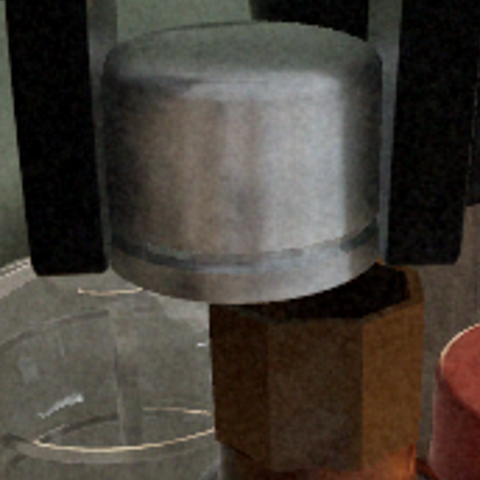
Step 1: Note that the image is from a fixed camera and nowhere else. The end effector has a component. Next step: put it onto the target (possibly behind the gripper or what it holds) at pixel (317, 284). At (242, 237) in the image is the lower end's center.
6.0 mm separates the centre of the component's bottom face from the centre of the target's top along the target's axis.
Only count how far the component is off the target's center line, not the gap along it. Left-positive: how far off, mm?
7.8 mm
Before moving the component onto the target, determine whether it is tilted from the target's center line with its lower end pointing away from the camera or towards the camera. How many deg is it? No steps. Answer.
away, 7.3°
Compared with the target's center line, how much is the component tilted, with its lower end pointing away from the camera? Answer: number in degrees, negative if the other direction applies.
+7.3
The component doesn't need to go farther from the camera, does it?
Yes, it does.
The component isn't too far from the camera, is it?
No, it isn't.
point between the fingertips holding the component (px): (244, 231)
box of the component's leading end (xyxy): [101, 184, 384, 306]
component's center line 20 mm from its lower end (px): (242, 49)
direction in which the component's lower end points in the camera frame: [-0.08, 0.84, 0.54]
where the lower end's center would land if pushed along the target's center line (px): (244, 291)
